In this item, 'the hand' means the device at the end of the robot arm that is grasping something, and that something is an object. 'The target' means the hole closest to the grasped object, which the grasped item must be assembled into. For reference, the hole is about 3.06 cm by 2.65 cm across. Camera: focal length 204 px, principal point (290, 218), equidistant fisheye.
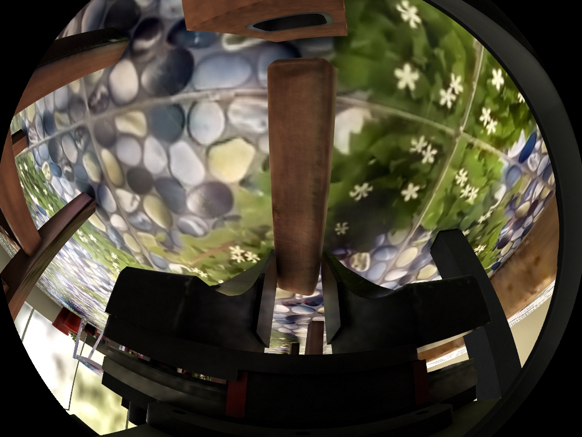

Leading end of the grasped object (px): (303, 62)
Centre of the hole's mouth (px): (291, 22)
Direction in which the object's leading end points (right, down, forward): [0.01, -0.84, -0.54]
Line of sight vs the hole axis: 77°
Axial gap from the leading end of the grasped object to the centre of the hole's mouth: 21 mm
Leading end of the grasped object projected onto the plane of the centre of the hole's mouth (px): (298, 22)
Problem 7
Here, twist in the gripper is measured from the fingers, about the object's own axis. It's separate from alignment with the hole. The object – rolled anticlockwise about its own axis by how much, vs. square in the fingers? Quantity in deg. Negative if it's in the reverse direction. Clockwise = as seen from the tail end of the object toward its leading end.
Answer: 17
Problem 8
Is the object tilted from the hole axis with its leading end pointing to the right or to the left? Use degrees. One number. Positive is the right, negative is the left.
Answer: 7
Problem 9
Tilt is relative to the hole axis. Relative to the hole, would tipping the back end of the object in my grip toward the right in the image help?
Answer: Yes
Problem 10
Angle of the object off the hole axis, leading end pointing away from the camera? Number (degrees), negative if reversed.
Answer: 9
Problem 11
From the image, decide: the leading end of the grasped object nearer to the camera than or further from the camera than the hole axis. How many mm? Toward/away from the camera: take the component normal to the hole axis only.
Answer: Hard to tell from this view: somewhere between 0 mm and 10 mm further. I'd look again from closer, or from another side.
